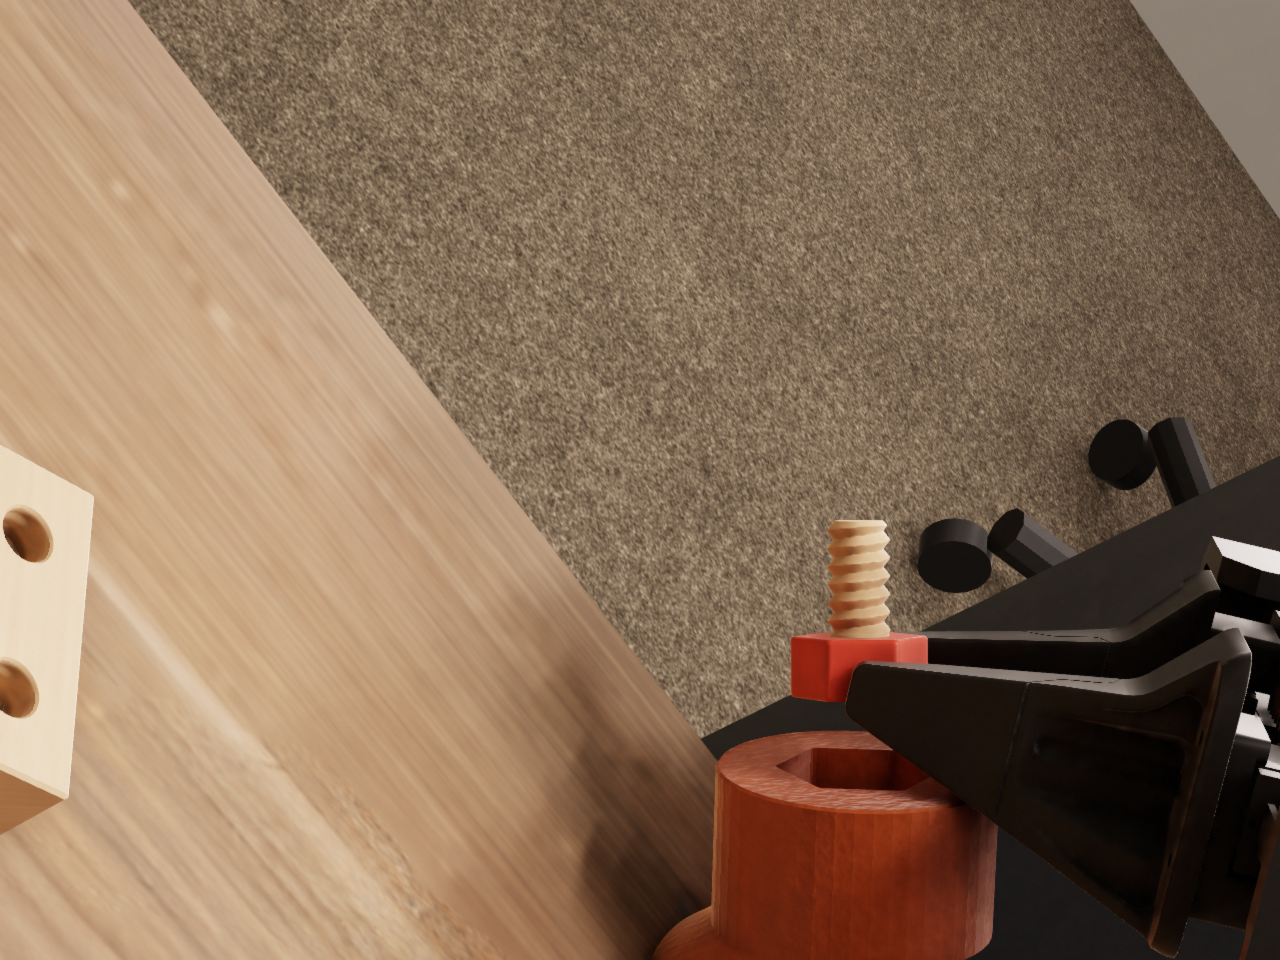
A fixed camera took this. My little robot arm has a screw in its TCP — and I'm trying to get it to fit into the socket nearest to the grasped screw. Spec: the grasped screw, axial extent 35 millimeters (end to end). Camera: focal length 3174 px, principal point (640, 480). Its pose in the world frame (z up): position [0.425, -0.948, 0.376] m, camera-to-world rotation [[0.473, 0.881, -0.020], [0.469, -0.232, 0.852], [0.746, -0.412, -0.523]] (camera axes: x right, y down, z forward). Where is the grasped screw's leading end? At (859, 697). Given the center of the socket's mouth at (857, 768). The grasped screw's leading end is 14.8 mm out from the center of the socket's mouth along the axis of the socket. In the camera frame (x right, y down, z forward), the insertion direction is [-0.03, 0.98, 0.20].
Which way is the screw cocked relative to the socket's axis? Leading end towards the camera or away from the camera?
towards
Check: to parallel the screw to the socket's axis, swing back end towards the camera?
yes
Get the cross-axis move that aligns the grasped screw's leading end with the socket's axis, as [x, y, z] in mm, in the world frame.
[0.1, -0.1, 0.2]
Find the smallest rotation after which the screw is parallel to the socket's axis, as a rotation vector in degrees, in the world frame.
[5, 6, 7]
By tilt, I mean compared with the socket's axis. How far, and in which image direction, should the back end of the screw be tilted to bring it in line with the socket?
2.7° to the right
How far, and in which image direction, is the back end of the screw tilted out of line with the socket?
2.7° to the left
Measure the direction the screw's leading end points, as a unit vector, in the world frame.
[0.88, -0.21, -0.42]
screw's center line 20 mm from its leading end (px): (858, 596)
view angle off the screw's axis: 85.1°
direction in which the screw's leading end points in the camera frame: [0.01, 1.00, 0.02]
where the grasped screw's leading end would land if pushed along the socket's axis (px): (856, 768)
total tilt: 10.5°
